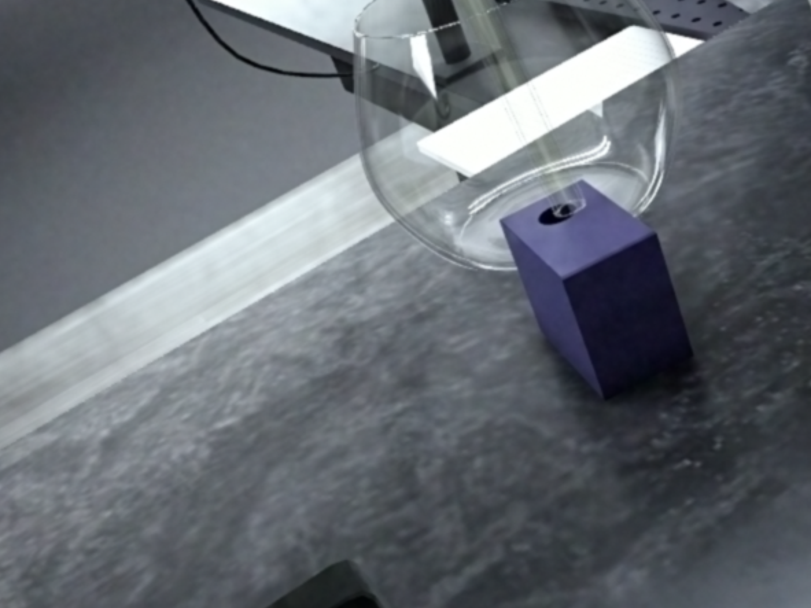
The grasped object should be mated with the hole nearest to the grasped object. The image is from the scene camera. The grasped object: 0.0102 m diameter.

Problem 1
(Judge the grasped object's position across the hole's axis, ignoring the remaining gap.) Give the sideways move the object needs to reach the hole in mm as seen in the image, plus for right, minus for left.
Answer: -4.3 mm
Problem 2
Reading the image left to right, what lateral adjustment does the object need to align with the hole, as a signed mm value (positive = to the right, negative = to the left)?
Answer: -4.3 mm
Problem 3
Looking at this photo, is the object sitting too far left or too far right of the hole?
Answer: It's sitting too far right.
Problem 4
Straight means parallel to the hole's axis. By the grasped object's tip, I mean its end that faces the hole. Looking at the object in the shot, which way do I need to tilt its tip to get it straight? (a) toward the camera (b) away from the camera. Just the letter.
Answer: b
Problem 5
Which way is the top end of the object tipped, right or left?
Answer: It's tipped left.
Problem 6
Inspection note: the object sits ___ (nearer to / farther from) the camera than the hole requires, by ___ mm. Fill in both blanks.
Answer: Nearer to, 2.2 mm
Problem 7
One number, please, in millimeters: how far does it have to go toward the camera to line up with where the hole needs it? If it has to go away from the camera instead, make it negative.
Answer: -2.2 mm
